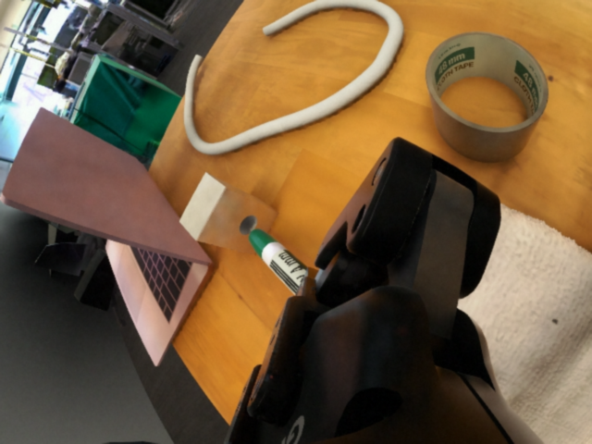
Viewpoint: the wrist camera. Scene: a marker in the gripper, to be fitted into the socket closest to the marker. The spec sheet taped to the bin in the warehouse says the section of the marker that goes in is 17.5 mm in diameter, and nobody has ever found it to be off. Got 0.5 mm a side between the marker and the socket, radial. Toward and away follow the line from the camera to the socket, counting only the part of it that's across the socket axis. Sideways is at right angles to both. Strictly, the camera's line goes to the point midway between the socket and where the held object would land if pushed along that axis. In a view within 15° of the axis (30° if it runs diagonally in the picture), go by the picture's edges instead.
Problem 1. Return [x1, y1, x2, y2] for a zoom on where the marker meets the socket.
[230, 170, 360, 300]
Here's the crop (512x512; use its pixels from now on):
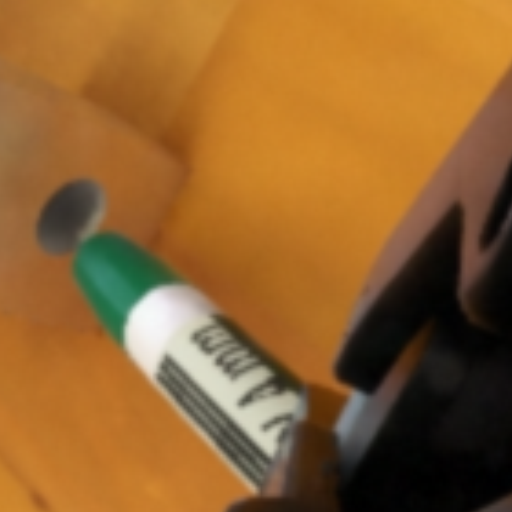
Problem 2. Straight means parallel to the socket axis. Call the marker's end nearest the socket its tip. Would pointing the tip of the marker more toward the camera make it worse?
No
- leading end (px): [101, 259]
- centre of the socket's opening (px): [71, 217]
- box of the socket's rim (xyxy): [35, 178, 106, 255]
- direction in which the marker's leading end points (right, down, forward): [-0.47, -0.33, 0.82]
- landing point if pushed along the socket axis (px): [66, 231]
